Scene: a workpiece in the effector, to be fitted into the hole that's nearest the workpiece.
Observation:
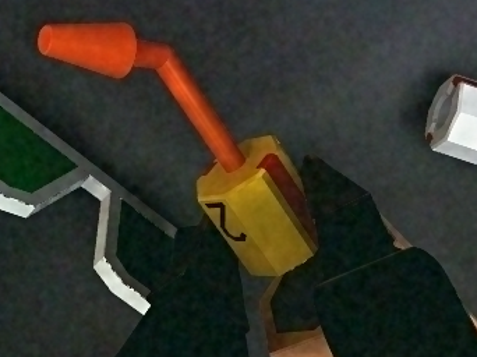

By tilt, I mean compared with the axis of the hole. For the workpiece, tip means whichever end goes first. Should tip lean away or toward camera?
toward
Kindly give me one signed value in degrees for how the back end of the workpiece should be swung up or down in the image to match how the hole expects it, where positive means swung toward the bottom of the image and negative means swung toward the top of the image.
+10°
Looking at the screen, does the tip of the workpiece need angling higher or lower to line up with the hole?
Higher
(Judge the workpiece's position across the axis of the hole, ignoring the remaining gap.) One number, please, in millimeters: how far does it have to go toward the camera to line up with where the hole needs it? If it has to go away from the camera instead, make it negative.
-2 mm
